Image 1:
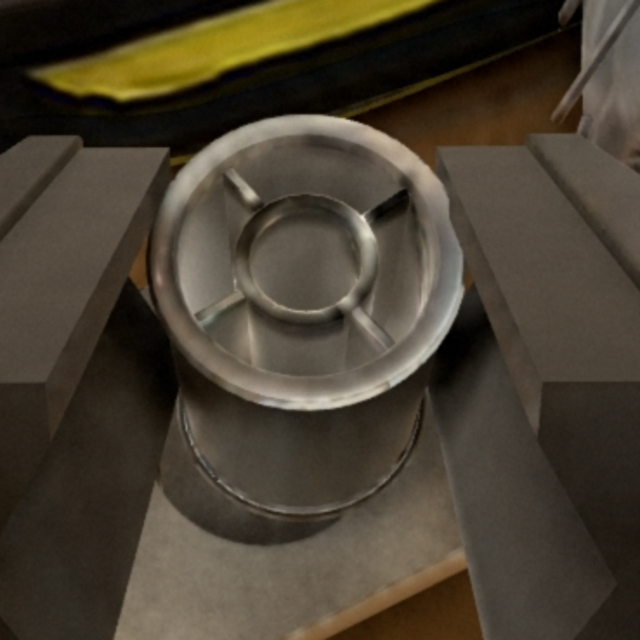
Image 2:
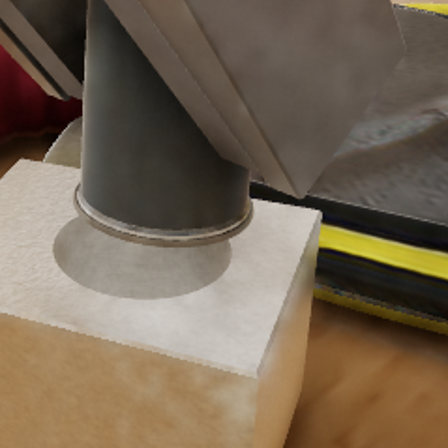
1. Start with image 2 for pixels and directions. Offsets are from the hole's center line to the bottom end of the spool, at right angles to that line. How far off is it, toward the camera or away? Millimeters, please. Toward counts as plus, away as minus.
+2.6 mm
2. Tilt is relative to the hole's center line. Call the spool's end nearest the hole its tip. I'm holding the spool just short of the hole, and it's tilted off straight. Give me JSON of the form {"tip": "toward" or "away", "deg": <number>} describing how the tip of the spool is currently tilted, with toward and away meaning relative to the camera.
{"tip": "toward", "deg": 3}
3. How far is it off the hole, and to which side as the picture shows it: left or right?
2.9 mm to the right
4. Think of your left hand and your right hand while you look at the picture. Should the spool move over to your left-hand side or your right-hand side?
It should move over to the left-hand side.
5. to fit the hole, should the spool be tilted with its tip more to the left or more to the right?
right
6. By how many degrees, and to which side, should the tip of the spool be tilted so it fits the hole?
3° to the right
